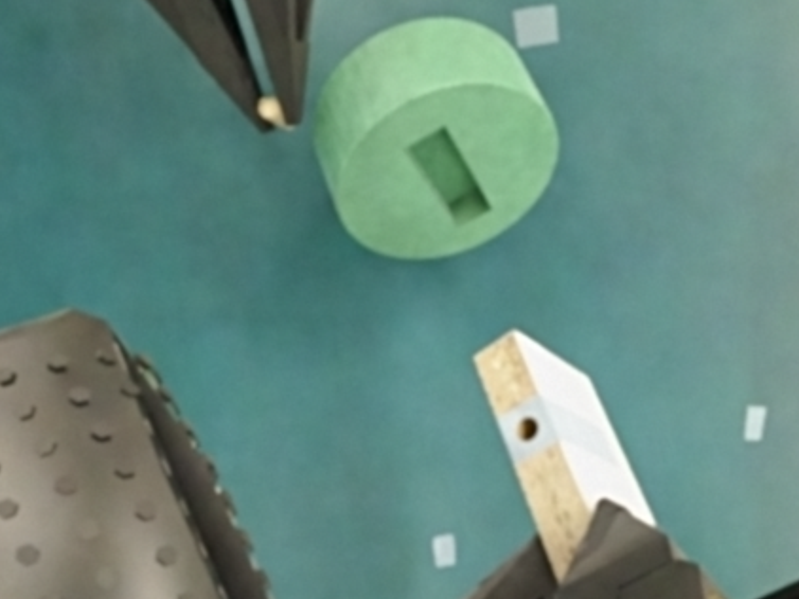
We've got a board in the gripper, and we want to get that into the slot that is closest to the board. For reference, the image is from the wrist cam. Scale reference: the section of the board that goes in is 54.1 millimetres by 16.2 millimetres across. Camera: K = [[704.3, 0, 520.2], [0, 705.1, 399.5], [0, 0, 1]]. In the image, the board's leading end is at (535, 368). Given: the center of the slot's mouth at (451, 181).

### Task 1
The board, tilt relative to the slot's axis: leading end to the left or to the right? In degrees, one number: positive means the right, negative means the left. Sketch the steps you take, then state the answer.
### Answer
Leading end at (535, 368)
30 mm back along its center line: (565, 441)
If it were straight, that would be at (568, 442)
The difference has a component of 2.0 px to the left
At about 2.98 px/mm, that's 2.0 / 2.98 = 0.7 mm
Its rear end leans asin(0.7 / 30) = 1° that way, so its leading end points to the right
=> +1

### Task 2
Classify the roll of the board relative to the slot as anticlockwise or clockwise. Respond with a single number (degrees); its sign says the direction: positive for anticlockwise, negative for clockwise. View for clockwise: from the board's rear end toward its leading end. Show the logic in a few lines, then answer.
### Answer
Across its leading end, its midline runs from (517, 380) to (553, 356)
Matched to the slot, that would run from (514, 378) to (555, 358)
So it's rolled about 14° anticlockwise
=> +14

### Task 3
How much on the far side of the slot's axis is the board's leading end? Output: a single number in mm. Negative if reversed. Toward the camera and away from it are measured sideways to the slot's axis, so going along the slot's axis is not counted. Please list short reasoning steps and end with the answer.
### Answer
Leading end at (535, 368), slot at (451, 181)
Gap along the axis ≈ 89.6 mm
Pushed straight in, it lands at (451, 184)
Its miss has a component of 2.8 px further from the camera
Scale that way ≈ 1.71 px/mm
Offset = 2.8 / 1.71 = 1.6 mm
=> +1.6

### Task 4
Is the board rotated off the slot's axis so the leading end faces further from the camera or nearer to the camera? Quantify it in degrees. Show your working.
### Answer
If it were straight, the board would be seen about 65° from end-on
It's seen about 61° from end-on
Its rear end leans 65 - 61 = 4° nearer to the camera, so its leading end points further from the camera
=> Further, 4°
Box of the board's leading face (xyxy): [474, 330, 587, 399]
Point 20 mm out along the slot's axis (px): (468, 218)
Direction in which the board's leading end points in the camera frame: [-0.33, -0.82, 0.46]
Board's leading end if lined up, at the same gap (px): (535, 366)
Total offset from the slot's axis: 1.7 mm
